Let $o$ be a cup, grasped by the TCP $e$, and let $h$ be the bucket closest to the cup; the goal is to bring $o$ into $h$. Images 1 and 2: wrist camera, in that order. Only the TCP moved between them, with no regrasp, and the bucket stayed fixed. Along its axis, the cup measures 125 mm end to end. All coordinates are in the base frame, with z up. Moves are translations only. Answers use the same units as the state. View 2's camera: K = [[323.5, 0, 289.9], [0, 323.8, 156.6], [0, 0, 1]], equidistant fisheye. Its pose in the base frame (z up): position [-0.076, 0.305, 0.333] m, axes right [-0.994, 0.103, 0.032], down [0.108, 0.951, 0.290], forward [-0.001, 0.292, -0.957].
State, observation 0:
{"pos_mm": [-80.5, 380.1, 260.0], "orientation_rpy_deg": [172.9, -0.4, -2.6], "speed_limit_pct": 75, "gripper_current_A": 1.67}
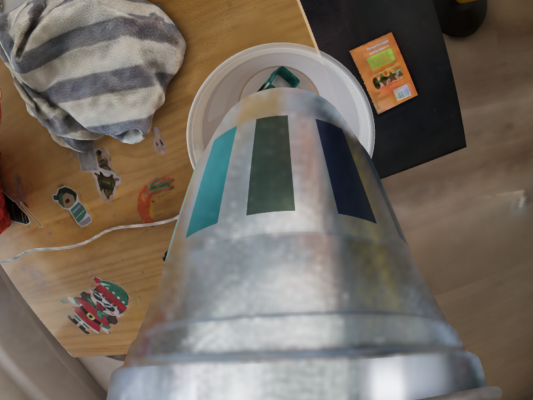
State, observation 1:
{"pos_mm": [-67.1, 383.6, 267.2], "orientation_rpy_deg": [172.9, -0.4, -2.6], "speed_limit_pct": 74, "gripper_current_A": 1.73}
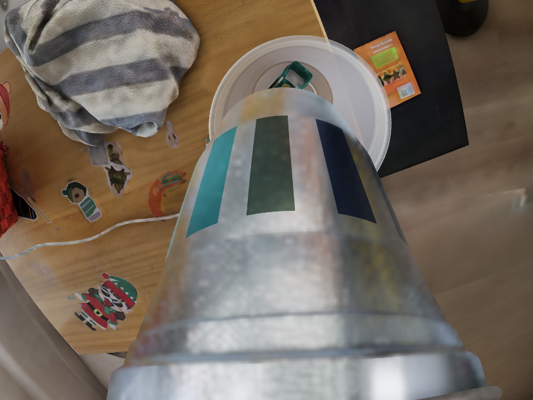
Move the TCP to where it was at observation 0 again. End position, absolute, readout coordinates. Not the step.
[-80.5, 380.1, 260.0]
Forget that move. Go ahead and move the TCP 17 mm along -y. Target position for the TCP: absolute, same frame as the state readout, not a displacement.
[-67.1, 366.6, 267.2]
